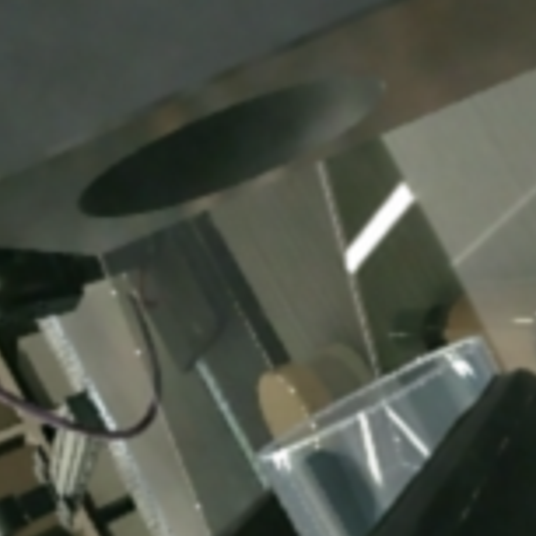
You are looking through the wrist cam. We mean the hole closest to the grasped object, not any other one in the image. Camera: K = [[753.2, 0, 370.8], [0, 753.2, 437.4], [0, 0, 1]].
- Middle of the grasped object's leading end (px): (367, 395)
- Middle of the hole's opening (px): (235, 153)
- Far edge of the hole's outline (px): (249, 180)
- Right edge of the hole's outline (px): (384, 92)
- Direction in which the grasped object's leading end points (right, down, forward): [-0.47, -0.87, -0.13]
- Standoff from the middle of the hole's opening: 36.8 mm
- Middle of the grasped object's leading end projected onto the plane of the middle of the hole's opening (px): (270, 156)
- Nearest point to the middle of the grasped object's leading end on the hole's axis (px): (343, 415)
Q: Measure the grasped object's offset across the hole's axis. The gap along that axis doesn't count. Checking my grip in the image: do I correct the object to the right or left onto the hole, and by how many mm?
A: Left, 4.2 mm
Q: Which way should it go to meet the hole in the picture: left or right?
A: Left
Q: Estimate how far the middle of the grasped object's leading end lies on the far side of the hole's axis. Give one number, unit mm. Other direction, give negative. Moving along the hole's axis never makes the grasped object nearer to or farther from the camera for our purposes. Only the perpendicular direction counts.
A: +10.3
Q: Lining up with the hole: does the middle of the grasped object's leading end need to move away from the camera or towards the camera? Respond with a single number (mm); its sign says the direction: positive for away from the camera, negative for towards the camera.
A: -10.3
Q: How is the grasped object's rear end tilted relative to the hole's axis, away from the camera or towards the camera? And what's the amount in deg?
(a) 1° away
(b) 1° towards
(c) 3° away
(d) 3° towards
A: d
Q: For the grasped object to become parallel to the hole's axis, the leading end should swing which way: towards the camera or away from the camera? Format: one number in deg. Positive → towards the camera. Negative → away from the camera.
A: +3
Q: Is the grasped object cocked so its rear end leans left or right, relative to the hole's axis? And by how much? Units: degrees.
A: 6° right
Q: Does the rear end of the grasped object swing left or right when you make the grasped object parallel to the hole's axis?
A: Left
